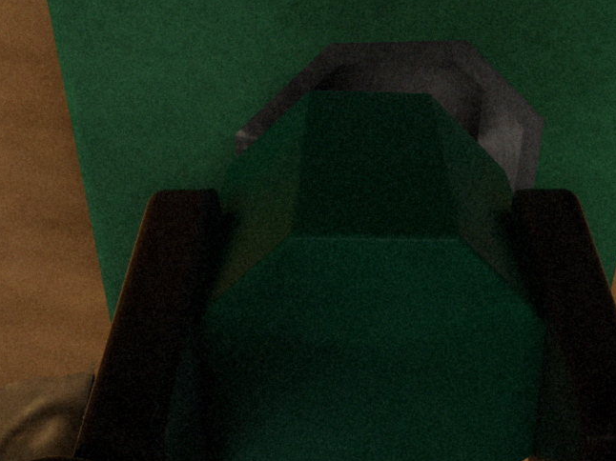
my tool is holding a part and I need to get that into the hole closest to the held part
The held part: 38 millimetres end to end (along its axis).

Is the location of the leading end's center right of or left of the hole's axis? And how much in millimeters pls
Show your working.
Leading end at (366, 217), hole at (392, 180)
Gap along the axis ≈ 11.4 mm
Pushed straight in, it lands at (355, 172)
Its miss has a component of 33.1 px left
Scale that way ≈ 6.71 px/mm
Offset = 33.1 / 6.71 = 4.9 mm
So: Left, 4.9 mm
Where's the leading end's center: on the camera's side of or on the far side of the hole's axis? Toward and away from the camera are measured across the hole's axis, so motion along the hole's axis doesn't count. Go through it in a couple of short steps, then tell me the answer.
Leading end at (366, 217), hole at (392, 180)
Gap along the axis ≈ 11.4 mm
Pushed straight in, it lands at (355, 172)
Its miss has a component of 16.5 px towards the camera
Scale that way ≈ 5.5 px/mm
Offset = 16.5 / 5.5 = 3.0 mm
So: Camera's side
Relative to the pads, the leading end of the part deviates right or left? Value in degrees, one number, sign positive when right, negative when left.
0
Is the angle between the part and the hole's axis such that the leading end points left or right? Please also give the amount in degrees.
Right, 5°
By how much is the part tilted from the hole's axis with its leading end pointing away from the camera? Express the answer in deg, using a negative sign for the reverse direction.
+9
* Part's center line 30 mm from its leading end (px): (369, 348)
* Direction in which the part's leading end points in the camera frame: [-0.06, -0.49, 0.87]
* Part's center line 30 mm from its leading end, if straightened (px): (403, 374)
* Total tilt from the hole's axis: 11°
